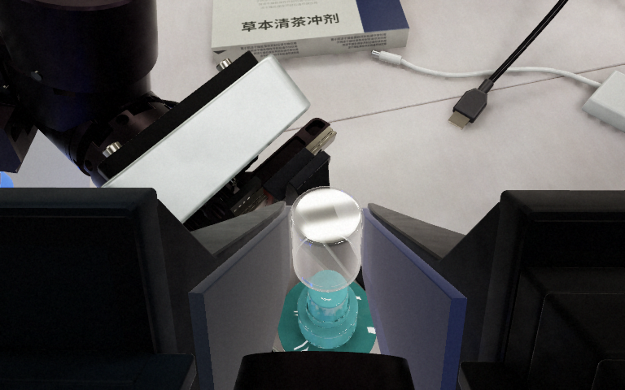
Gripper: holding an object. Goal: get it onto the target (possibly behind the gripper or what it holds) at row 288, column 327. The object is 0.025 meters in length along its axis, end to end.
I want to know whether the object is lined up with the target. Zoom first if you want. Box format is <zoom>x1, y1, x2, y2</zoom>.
<zoom>240, 190, 400, 350</zoom>
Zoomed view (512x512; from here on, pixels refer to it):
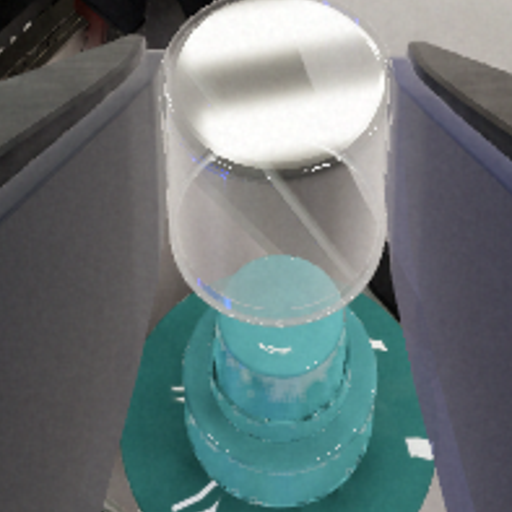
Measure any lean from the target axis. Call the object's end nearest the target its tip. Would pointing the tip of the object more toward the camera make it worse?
Yes
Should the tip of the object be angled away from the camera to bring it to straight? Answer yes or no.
yes
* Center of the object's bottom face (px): (276, 226)
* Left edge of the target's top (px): (216, 313)
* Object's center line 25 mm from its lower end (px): (276, 77)
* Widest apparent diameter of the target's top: 129 px
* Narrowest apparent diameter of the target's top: 124 px
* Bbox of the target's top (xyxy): [217, 252, 344, 377]
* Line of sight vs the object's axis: 28 degrees
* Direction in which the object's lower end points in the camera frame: [0.03, 0.61, 0.79]
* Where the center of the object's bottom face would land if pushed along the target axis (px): (278, 314)
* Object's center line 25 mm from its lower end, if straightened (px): (275, 108)
